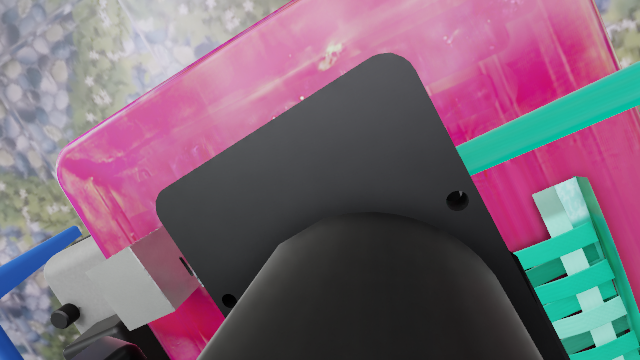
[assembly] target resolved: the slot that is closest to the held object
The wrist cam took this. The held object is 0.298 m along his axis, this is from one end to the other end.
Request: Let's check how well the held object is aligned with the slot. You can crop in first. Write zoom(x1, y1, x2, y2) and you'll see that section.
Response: zoom(130, 250, 230, 350)
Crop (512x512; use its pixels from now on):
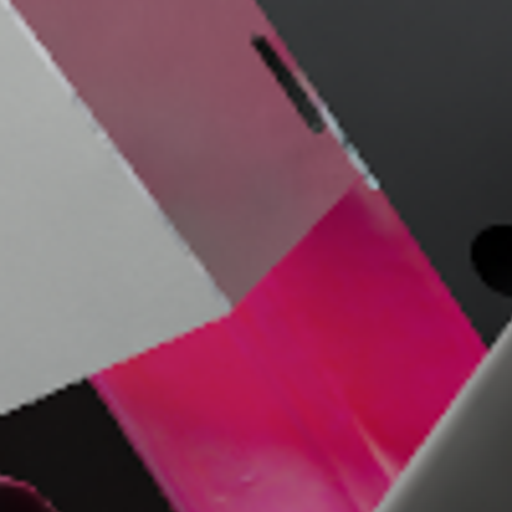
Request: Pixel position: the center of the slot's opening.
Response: x=286, y=82
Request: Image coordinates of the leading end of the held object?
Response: x=341, y=143
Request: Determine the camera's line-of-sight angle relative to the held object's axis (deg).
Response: 40 degrees
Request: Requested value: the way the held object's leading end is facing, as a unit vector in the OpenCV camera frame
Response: [-0.81, 0.41, 0.42]
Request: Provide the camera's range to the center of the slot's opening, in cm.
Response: 25.9 cm
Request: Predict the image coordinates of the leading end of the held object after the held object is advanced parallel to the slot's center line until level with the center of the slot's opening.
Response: x=306, y=160
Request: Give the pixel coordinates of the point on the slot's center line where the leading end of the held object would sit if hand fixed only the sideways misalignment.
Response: x=320, y=65
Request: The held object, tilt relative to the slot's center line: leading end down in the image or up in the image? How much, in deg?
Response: Up, 1 degree
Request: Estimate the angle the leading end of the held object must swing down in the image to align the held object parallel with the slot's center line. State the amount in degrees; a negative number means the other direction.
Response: 1
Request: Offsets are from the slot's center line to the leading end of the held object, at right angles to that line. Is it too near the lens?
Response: Yes
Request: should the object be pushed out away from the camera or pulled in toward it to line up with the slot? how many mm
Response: pushed out away from the camera, 2.3 mm
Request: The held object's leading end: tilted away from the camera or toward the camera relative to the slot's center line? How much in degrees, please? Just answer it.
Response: Away, 3 degrees
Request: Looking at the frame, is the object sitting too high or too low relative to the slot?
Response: Too low
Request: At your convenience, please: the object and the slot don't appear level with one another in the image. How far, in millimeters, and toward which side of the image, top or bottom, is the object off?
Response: Toward the bottom, 10.9 mm
